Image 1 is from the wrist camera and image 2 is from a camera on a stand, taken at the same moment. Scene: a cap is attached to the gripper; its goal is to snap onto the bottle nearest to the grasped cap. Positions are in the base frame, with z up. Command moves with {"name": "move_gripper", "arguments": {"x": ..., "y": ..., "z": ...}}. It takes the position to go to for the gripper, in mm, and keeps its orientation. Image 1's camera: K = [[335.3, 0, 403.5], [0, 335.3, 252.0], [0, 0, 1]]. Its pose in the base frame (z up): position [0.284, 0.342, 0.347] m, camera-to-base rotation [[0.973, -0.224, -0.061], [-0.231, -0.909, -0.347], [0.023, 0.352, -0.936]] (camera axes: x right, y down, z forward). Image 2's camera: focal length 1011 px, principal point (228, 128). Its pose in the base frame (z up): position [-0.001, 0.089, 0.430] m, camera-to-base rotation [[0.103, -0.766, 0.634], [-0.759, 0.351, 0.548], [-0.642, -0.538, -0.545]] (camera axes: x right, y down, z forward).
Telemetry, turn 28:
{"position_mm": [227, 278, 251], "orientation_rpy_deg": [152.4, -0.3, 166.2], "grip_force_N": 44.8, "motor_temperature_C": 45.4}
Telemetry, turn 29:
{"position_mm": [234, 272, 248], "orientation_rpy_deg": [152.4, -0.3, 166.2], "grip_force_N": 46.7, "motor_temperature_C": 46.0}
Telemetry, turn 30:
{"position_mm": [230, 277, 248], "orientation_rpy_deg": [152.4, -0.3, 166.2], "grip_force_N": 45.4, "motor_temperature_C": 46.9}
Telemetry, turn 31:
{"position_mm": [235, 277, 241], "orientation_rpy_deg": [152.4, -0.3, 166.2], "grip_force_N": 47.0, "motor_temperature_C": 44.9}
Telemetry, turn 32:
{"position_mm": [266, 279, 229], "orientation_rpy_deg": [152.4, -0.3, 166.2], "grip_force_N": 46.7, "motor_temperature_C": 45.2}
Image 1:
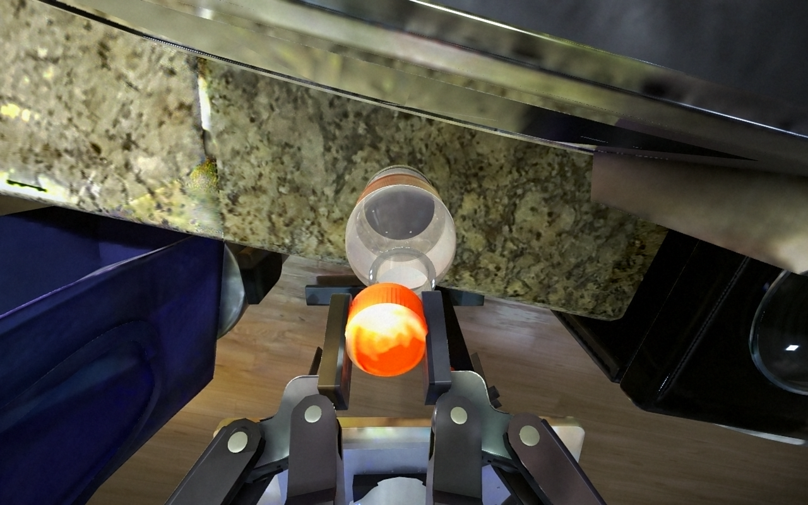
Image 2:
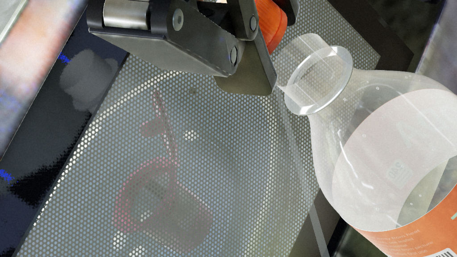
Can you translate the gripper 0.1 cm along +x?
{"name": "move_gripper", "arguments": {"x": 267, "y": 279, "z": 229}}
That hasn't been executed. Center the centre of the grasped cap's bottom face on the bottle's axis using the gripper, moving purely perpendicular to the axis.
{"name": "move_gripper", "arguments": {"x": 272, "y": 277, "z": 229}}
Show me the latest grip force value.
46.7 N
